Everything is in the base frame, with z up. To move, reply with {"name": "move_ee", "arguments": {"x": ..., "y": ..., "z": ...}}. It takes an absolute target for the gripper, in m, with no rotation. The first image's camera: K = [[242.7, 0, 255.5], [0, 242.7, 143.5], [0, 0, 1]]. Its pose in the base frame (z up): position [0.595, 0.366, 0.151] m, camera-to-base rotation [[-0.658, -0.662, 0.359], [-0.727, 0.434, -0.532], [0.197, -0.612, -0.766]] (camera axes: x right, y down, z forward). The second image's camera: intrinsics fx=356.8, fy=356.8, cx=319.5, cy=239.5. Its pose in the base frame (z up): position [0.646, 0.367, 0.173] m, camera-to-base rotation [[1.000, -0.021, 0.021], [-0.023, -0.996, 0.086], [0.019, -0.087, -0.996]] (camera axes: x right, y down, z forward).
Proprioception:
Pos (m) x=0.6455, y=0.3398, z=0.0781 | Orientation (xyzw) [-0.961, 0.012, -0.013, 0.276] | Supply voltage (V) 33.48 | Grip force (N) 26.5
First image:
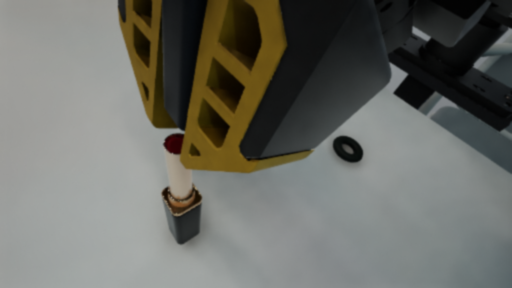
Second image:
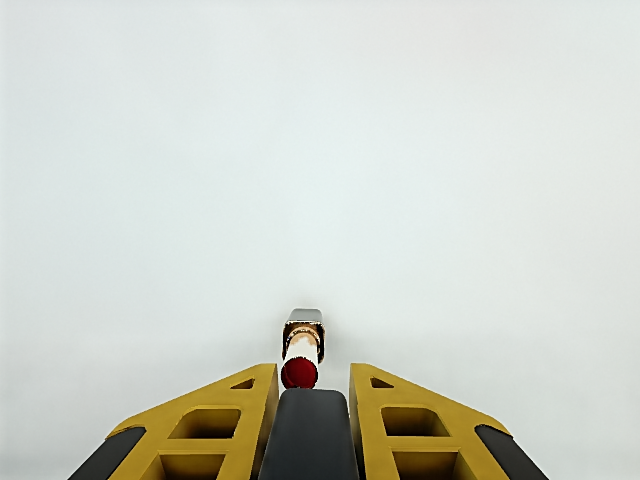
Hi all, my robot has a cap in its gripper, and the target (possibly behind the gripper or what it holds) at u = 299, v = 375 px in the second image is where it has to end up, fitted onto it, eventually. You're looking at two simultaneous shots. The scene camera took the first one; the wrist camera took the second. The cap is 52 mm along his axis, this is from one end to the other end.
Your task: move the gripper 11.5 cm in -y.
{"name": "move_ee", "arguments": {"x": 0.6455, "y": 0.2248, "z": 0.0781}}

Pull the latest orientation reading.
[-0.961, 0.012, -0.013, 0.276]
